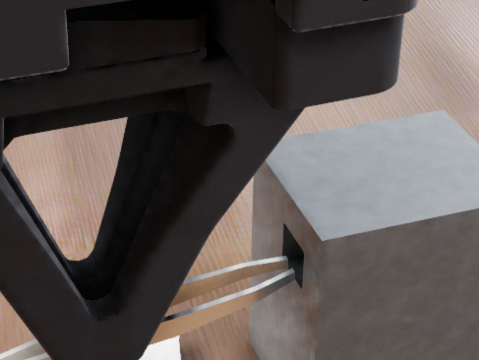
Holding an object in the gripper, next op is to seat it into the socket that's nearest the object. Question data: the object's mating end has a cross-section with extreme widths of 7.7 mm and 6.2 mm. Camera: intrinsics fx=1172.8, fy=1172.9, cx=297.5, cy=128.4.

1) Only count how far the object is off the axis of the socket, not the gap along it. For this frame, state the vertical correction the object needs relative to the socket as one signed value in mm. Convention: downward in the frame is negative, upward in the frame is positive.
+2.2 mm
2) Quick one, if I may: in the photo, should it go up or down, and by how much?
Up, 2.2 mm
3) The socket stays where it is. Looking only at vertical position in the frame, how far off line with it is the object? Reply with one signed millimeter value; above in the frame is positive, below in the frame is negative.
-2.2 mm
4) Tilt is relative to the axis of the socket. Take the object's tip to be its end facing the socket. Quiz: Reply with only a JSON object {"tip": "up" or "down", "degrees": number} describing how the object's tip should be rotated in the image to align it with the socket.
{"tip": "down", "degrees": 8}
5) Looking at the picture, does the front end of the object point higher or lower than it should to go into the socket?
higher
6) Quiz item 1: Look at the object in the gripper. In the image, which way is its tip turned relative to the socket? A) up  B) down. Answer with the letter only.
A
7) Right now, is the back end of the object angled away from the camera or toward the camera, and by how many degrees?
Away from the camera, 6 degrees
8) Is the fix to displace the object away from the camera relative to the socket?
Yes
